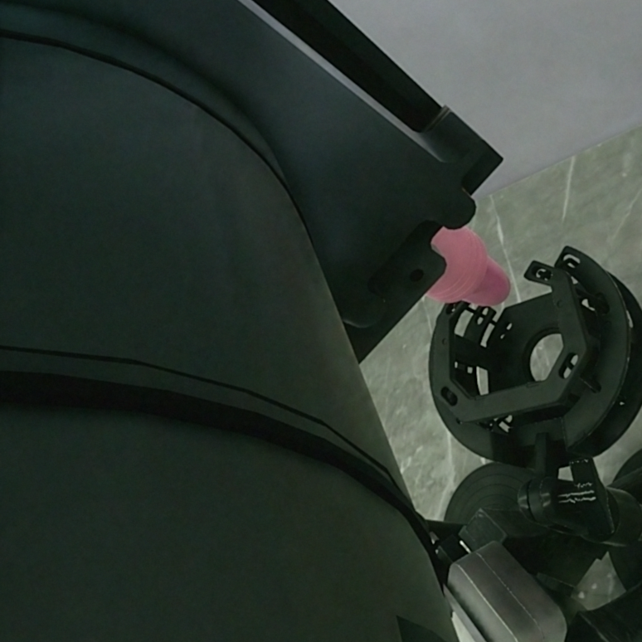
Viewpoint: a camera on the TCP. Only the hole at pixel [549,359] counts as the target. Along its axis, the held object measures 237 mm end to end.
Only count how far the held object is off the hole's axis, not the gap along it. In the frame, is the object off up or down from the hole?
up
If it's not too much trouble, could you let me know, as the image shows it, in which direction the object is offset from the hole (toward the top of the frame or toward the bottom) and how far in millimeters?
Toward the top of the frame, 16.2 mm
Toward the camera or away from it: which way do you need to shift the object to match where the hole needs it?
Toward
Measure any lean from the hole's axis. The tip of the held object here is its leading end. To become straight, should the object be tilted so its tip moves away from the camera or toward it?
It should be tilted so its tip moves toward the camera.
